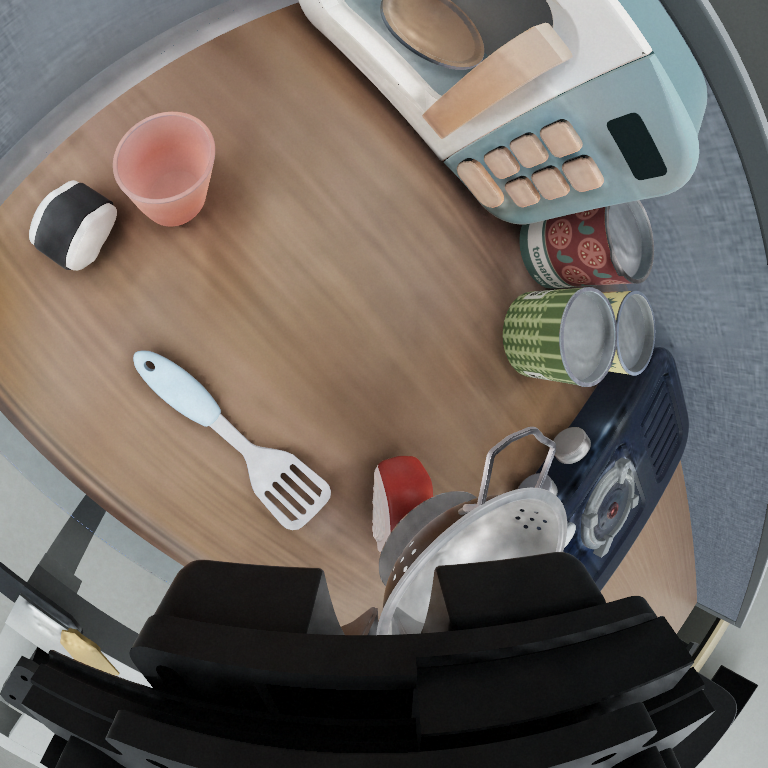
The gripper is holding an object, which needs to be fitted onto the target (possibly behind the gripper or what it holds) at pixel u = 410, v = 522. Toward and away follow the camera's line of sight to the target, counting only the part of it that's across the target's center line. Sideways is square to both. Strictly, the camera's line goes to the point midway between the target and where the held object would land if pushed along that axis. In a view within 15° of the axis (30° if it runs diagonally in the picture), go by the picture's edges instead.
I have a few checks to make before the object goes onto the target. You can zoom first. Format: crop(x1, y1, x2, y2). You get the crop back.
crop(350, 450, 520, 620)
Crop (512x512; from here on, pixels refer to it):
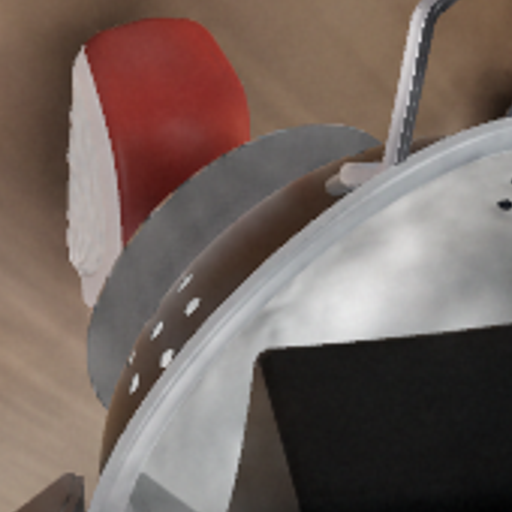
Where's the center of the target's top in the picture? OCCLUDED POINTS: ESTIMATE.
(182, 219)
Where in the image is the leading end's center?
(257, 289)
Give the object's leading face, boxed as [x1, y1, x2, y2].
[84, 121, 405, 434]
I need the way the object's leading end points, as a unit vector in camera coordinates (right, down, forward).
[-0.45, -0.24, 0.86]
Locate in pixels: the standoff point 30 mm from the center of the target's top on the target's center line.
(268, 300)
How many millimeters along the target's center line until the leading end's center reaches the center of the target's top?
29 mm
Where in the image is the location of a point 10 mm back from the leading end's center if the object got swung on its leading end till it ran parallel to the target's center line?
(290, 320)
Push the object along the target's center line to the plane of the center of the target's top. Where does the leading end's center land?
(174, 210)
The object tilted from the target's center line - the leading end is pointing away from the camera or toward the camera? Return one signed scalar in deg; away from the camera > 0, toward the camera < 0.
-7.0
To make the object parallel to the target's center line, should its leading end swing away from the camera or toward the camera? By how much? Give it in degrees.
Away, 7.0°
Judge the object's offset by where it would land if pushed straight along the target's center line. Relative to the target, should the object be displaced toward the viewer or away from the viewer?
Away from the viewer
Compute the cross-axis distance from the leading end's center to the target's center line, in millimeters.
3 mm
